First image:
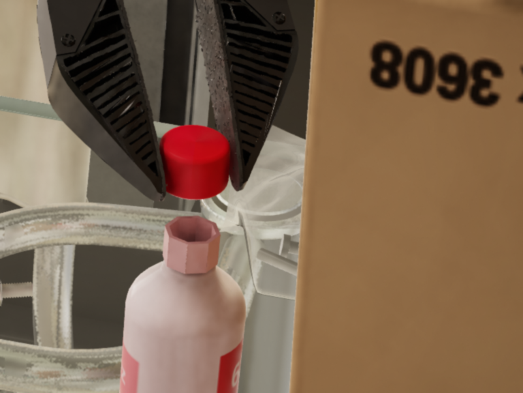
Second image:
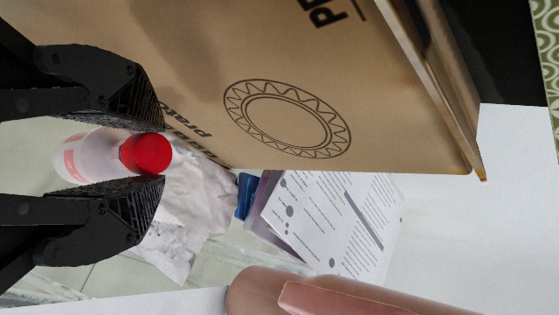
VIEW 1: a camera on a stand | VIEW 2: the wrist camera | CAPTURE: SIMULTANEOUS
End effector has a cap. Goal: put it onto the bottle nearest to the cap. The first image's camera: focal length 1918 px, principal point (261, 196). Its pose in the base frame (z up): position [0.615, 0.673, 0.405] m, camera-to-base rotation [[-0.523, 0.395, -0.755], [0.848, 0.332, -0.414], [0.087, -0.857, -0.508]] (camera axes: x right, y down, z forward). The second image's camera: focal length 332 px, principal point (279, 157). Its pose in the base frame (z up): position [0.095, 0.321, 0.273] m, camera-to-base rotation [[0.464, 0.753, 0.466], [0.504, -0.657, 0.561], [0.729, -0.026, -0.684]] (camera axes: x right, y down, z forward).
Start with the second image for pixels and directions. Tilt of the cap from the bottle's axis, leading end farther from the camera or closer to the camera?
Closer
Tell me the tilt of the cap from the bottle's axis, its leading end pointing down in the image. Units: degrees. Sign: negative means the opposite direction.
-1
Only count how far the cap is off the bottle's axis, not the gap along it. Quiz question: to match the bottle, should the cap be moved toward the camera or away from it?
Away from it
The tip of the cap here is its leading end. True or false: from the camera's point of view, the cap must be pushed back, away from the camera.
True
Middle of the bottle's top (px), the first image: (193, 229)
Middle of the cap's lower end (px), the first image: (192, 181)
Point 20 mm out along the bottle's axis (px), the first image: (197, 178)
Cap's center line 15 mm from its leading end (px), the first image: (195, 143)
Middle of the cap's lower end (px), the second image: (140, 153)
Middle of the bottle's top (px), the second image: (133, 153)
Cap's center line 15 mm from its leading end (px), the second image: (154, 153)
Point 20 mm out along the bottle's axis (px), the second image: (148, 152)
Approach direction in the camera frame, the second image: [-0.73, 0.03, 0.68]
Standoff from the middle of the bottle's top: 17.1 mm
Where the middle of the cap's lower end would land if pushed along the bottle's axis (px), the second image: (128, 154)
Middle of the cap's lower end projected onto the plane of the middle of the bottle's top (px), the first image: (188, 225)
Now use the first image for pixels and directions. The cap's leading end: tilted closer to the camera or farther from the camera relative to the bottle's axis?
Farther
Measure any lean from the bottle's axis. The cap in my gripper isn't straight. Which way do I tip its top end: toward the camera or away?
Away from the camera.
